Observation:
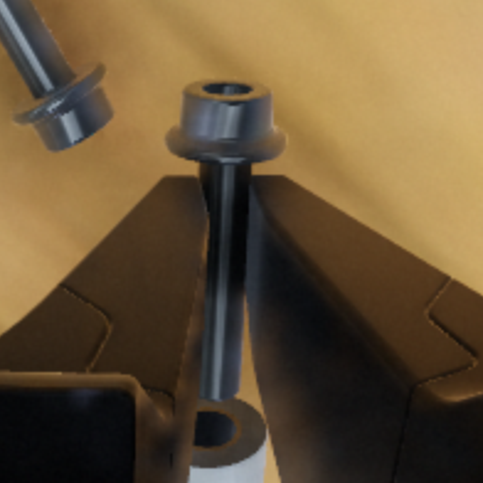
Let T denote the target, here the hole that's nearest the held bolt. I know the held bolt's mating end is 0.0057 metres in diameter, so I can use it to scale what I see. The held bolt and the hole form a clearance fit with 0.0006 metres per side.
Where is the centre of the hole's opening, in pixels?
[207, 428]
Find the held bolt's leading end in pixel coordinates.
[215, 389]
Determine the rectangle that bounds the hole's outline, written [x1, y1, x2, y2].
[177, 410, 236, 447]
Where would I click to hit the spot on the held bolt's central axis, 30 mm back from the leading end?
[225, 147]
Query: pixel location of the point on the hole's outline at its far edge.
[208, 410]
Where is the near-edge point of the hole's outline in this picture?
[206, 447]
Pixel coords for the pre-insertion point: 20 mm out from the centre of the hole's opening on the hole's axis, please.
[213, 288]
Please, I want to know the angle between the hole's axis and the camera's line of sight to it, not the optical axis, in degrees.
50 deg
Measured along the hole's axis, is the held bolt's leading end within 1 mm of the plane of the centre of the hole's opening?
no
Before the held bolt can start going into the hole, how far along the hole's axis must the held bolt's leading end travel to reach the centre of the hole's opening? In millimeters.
4.8 mm
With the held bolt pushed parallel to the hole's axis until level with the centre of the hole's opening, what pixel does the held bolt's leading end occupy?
[213, 421]
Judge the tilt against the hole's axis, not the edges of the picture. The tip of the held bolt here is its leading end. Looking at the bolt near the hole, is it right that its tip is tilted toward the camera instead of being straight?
Yes
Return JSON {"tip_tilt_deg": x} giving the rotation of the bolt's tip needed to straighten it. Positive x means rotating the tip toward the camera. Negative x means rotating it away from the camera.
{"tip_tilt_deg": -7}
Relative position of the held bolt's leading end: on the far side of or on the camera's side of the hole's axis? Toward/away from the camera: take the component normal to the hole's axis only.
far side
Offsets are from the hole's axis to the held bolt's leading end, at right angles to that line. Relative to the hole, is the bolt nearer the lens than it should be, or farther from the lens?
Farther
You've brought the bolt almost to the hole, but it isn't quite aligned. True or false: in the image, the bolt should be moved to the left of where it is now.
True
